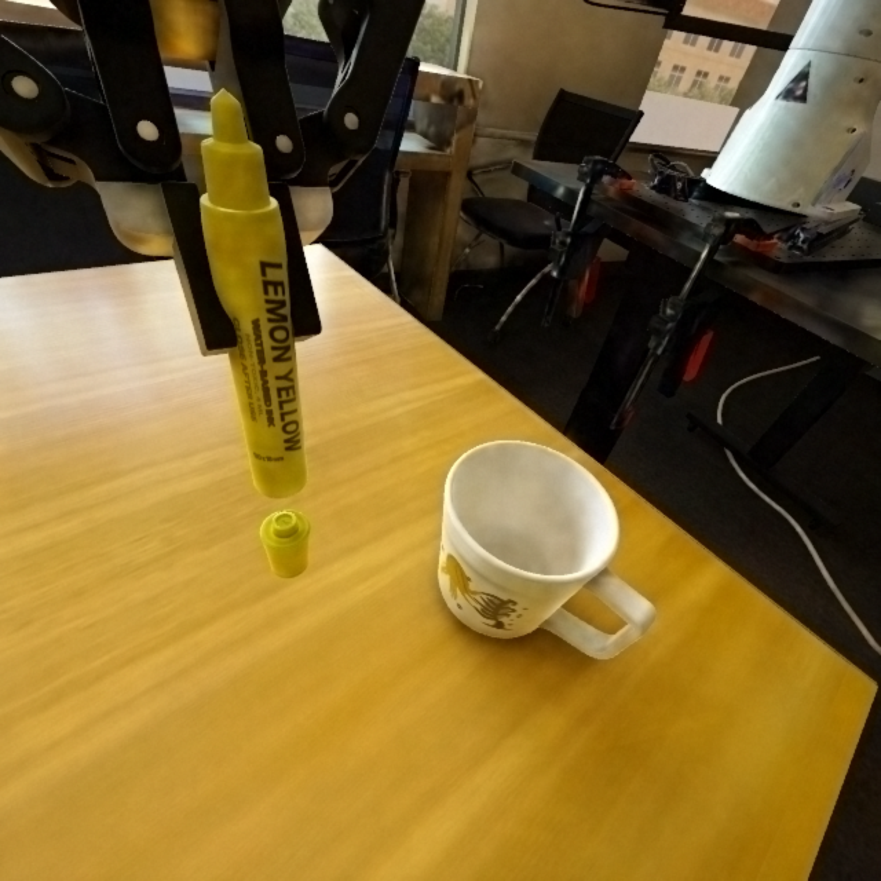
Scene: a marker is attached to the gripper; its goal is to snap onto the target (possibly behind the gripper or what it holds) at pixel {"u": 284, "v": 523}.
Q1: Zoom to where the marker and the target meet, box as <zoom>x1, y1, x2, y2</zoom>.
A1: <zoom>210, 410, 350, 550</zoom>
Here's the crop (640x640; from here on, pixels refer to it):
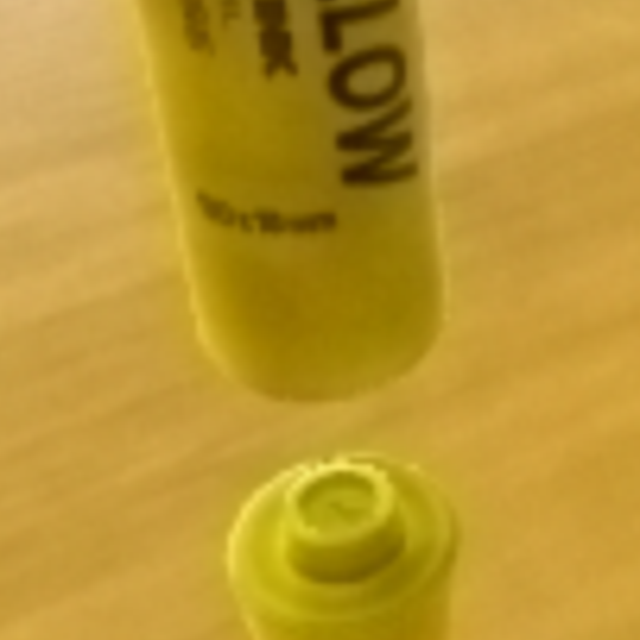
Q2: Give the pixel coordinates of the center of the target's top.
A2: [341, 515]
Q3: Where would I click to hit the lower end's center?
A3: [327, 319]
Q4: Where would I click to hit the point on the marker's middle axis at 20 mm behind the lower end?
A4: [300, 135]
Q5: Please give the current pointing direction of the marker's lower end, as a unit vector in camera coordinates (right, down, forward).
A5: [-0.15, 0.72, 0.68]
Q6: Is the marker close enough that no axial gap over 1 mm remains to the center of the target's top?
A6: no
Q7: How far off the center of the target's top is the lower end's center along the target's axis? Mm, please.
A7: 21 mm
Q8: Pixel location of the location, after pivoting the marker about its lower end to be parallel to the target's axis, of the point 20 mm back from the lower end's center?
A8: [302, 134]
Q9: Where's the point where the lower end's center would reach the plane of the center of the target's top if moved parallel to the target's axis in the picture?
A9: [348, 483]
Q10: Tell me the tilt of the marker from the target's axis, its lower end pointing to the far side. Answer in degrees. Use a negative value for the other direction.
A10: 0
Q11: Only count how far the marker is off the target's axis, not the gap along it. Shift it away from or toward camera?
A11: Toward
